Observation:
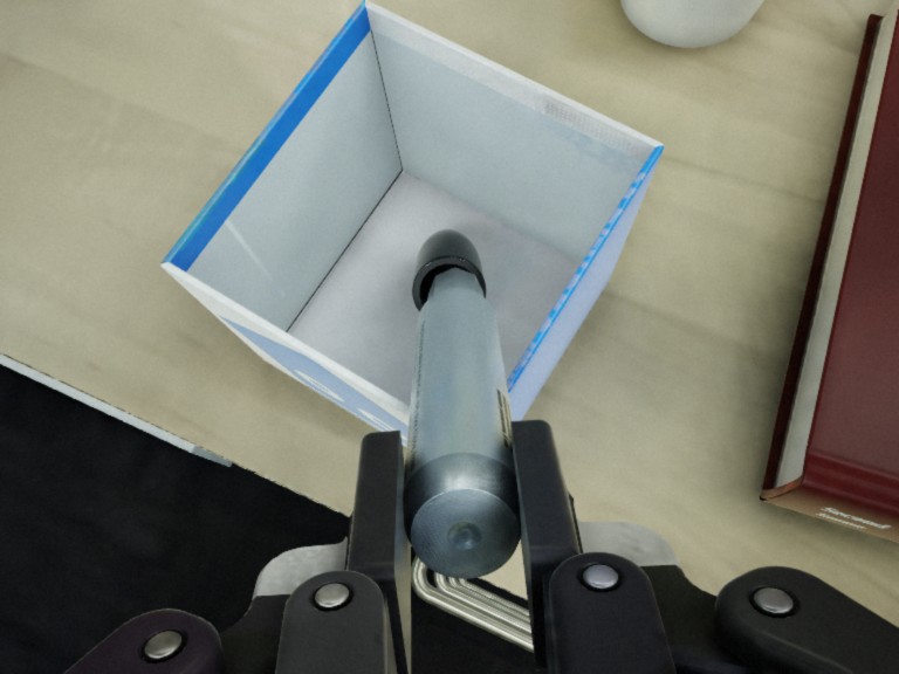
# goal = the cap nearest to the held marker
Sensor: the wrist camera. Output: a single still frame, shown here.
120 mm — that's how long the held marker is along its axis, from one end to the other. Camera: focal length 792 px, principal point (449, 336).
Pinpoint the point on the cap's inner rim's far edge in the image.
(450, 320)
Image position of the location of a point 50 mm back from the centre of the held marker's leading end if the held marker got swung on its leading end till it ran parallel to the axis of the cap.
(459, 359)
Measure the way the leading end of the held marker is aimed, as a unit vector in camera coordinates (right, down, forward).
[0.00, -0.38, 0.92]
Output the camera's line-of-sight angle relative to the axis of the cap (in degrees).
18°
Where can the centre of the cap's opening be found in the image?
(449, 292)
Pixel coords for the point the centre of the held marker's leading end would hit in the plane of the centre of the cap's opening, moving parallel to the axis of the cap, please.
(455, 293)
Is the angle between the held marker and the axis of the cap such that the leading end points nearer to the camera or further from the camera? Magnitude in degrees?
nearer, 1°
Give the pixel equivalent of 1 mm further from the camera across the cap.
3.2
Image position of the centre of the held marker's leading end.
(455, 293)
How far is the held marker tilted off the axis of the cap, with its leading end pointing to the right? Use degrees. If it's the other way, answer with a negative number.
1
